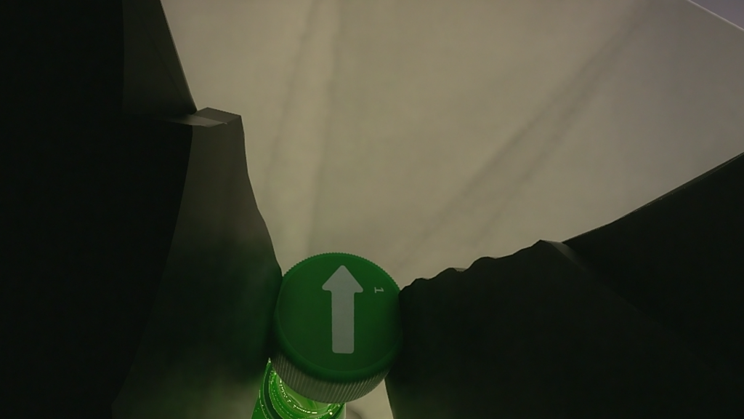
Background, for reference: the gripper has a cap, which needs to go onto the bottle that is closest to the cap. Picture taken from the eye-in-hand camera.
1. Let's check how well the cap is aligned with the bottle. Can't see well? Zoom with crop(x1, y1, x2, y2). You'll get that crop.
crop(150, 149, 420, 419)
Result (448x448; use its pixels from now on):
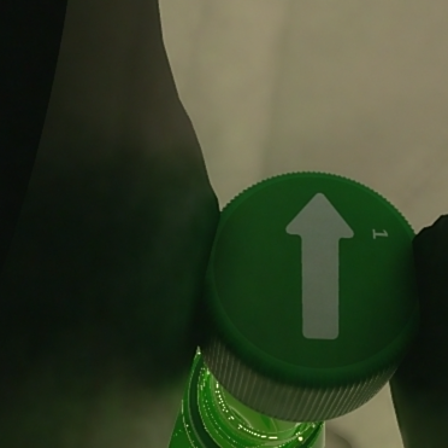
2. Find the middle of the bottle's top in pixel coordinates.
(274, 371)
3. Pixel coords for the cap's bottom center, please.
(305, 305)
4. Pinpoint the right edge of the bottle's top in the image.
(332, 378)
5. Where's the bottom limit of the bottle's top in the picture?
(267, 441)
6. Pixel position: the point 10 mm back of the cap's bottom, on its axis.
(316, 270)
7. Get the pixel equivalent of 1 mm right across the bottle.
4.8
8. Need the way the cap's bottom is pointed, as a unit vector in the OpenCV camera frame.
[-0.23, 0.69, 0.68]
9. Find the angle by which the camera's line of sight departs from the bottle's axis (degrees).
20.4°
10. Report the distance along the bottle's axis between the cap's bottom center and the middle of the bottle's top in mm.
46.1 mm
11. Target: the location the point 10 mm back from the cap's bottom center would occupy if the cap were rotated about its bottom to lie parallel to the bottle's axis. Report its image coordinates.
(326, 275)
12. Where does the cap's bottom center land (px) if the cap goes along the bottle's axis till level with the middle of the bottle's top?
(241, 396)
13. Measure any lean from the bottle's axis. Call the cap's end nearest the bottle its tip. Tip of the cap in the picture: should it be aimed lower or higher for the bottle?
higher
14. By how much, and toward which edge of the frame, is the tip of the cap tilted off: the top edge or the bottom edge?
2.7° toward the bottom edge
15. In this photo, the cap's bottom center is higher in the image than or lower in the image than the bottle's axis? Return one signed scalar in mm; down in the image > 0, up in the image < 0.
5.1
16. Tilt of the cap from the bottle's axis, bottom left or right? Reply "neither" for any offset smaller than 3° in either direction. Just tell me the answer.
Right
